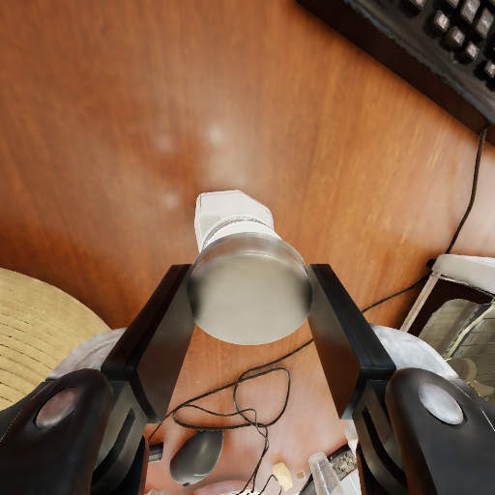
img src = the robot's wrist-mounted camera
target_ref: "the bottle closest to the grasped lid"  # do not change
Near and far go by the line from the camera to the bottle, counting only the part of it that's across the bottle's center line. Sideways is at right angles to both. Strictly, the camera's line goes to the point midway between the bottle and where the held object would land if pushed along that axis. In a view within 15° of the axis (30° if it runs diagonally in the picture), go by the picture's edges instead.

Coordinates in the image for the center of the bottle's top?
(246, 267)
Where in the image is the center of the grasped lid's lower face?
(249, 283)
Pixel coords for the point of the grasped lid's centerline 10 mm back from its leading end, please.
(248, 302)
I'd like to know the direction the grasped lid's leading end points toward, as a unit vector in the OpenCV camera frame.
[0.01, -0.49, 0.87]
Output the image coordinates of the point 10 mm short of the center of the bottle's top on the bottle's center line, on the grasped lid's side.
(252, 279)
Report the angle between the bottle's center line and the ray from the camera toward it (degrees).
31
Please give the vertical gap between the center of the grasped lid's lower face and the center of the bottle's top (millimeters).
11.7
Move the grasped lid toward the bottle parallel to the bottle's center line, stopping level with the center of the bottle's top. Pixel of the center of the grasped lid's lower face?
(243, 269)
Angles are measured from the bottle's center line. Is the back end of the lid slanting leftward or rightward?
It slants leftward.
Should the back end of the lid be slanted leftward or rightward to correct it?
It should be slanted rightward.
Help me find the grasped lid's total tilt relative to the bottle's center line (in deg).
15
